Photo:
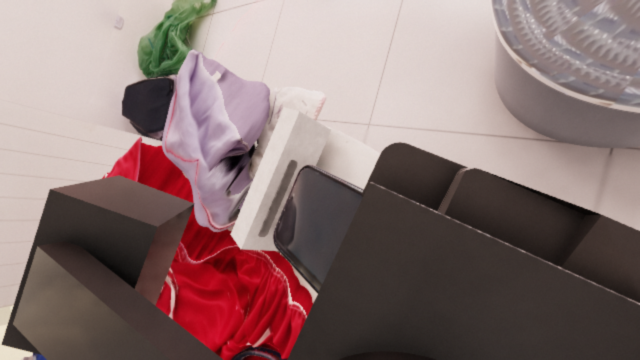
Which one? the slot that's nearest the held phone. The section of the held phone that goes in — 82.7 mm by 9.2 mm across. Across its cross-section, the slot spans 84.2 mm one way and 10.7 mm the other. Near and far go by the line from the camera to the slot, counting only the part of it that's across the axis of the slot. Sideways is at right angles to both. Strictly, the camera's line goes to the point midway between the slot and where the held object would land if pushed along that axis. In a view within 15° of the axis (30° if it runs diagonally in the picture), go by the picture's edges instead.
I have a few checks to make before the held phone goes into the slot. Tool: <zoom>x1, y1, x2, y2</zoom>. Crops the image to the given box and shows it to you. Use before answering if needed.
<zoom>190, 110, 370, 290</zoom>
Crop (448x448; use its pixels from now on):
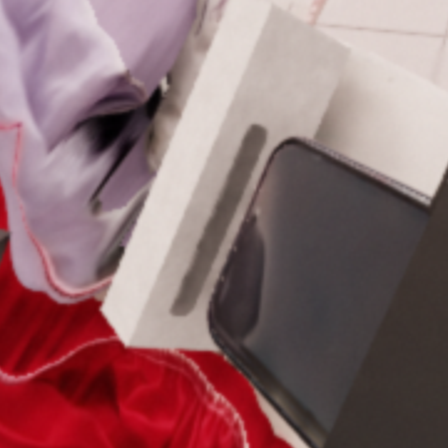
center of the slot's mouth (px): [219, 222]
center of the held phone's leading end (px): [244, 228]
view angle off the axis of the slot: 38°
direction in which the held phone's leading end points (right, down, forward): [-0.61, -0.33, 0.71]
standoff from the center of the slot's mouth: 17.3 mm
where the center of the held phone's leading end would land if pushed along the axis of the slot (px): [222, 211]
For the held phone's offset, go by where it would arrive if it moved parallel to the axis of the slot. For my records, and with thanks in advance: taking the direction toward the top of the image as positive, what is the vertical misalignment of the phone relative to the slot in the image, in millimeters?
+4.3 mm
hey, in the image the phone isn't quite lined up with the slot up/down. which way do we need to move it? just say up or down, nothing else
down
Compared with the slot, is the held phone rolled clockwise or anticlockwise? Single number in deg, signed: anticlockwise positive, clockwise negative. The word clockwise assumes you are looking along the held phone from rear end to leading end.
1
